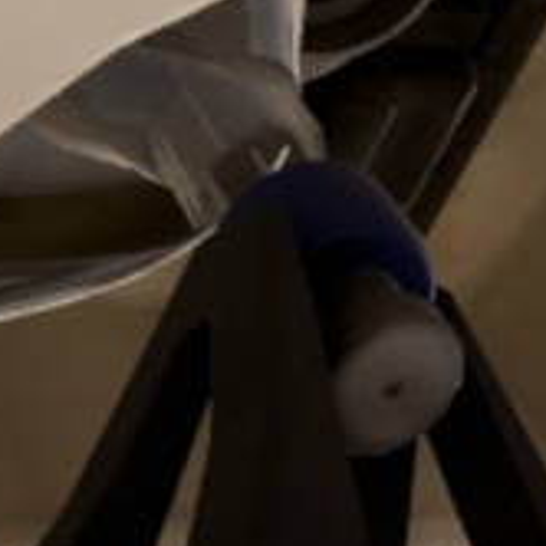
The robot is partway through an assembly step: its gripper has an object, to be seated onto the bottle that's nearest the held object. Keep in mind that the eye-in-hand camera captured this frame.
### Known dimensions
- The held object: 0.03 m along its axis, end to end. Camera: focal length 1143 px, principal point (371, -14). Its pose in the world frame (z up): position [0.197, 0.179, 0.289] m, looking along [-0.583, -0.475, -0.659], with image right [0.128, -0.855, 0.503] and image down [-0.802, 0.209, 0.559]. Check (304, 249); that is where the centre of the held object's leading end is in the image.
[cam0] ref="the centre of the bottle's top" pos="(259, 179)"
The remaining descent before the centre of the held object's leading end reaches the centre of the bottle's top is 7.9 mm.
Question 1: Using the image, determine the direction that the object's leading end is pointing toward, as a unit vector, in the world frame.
[-0.31, -0.16, -0.94]
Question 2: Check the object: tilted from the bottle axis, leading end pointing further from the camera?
Yes
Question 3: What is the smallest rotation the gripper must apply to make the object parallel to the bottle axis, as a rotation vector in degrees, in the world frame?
[9, -18, 0]
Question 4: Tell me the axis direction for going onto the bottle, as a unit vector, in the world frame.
[0.00, 0.00, -1.00]
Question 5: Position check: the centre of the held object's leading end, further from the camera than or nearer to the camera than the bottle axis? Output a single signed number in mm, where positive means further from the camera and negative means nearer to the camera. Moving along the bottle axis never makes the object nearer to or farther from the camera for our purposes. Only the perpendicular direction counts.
7.9
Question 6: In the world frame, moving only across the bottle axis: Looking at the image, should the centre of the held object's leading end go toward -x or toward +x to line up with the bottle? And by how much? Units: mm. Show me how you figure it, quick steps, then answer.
Move to the right ≈ 0.0 mm, along [0.44, -0.90, 0.00]
Move further from the camera ≈ -7.9 mm, along [-0.90, -0.44, 0.00]
x: 0.0 × 0.44 + -7.9 × -0.9 = 7.1 mm
=> +x, 7.1 mm
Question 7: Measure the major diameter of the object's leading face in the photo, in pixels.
201 px
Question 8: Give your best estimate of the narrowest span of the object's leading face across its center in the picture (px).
160 px
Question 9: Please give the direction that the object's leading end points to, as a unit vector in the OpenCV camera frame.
[-0.37, -0.31, 0.87]
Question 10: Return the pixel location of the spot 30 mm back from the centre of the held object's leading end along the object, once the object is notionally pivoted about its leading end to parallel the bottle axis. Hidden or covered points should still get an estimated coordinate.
(425, 433)
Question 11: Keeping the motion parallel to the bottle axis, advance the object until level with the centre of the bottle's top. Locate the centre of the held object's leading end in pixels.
(278, 209)
